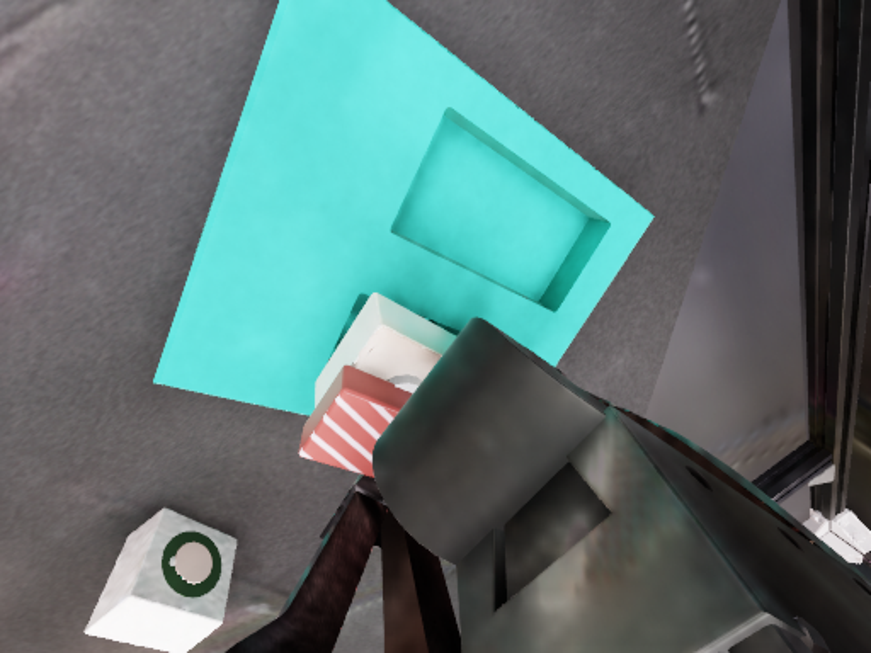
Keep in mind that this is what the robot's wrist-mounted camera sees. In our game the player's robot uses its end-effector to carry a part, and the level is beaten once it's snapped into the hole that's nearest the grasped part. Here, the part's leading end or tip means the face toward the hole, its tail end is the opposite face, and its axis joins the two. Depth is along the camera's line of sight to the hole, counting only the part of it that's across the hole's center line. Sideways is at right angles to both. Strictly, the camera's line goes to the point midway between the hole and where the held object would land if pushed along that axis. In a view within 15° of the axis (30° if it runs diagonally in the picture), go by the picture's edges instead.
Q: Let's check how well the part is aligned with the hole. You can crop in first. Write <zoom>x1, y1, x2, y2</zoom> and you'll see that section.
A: <zoom>120, 80, 570, 530</zoom>
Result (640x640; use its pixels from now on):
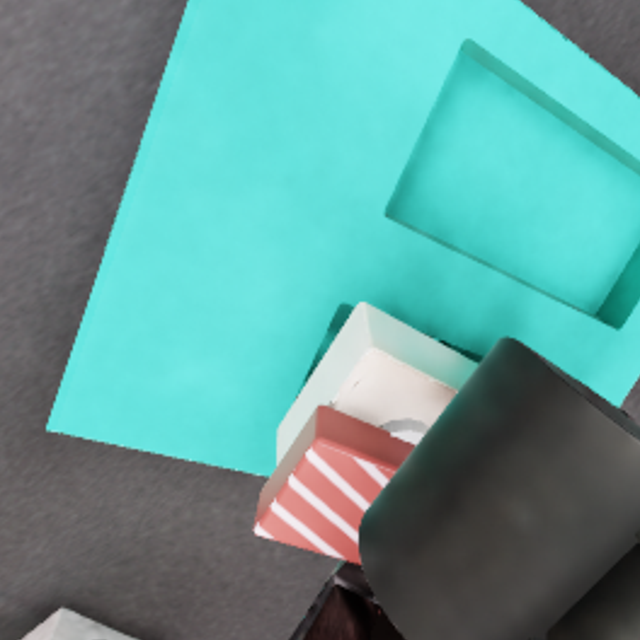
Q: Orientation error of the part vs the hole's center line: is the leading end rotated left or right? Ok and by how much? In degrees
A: 7.4° right
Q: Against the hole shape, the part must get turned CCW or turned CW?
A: CCW
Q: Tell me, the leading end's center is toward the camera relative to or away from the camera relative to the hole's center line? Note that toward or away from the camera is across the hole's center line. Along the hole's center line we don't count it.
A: Toward
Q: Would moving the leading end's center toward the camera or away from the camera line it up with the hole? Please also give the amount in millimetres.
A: 4.3 mm away
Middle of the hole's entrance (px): x=440, y=414
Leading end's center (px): x=451, y=426
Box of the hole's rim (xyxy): [275, 301, 580, 498]
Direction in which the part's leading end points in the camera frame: [-0.19, -0.48, 0.86]
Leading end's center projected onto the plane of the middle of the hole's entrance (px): x=437, y=401
